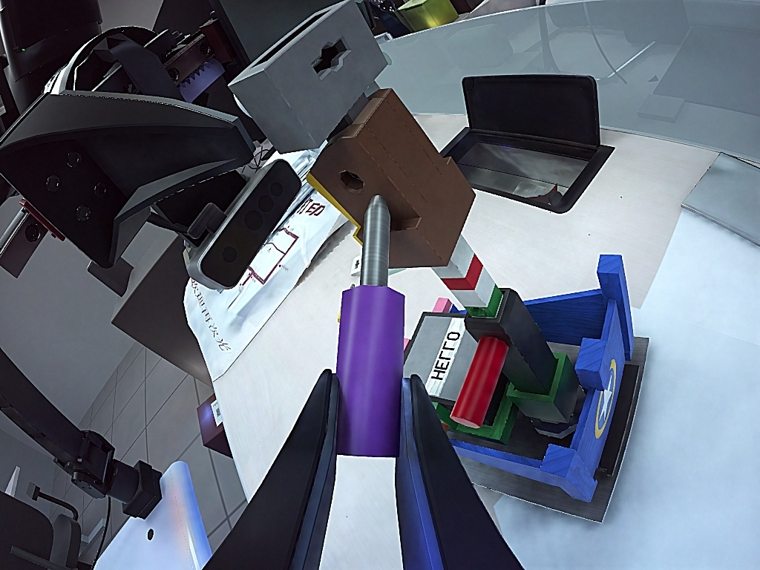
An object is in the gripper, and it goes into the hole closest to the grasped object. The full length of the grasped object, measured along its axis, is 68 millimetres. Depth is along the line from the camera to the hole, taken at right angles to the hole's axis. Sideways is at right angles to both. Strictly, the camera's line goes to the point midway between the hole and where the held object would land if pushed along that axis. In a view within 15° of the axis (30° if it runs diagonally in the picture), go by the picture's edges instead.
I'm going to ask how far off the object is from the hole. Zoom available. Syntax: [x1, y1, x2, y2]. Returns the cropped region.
[270, 120, 440, 290]
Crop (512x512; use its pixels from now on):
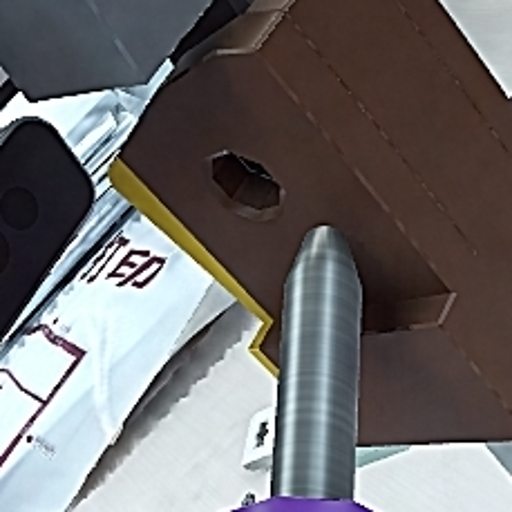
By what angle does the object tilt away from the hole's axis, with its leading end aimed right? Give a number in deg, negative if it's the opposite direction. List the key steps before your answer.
Leading end at (326, 235)
20 mm back along its center line: (315, 425)
If it were straight, that would be at (229, 403)
The difference has a component of 83.5 px right
At about 11.68 px/mm, that's 83.5 / 11.68 = 7.1 mm
Its rear end leans asin(7.1 / 20) = 21° that way, so its leading end points left
Answer: -21
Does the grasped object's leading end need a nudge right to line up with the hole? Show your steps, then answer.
Leading end at (326, 235), hole at (242, 186)
Gap along the axis ≈ 2.2 mm
Pushed straight in, it lands at (335, 219)
Its miss has a component of 96.7 px right
Scale that way ≈ 10.45 px/mm
Offset = 96.7 / 10.45 = 9.3 mm
Answer: no
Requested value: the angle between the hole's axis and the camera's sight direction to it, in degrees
55 degrees
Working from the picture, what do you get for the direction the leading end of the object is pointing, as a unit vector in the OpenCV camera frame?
[0.04, -0.91, 0.41]
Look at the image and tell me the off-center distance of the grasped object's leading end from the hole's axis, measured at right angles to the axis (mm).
9.9 mm
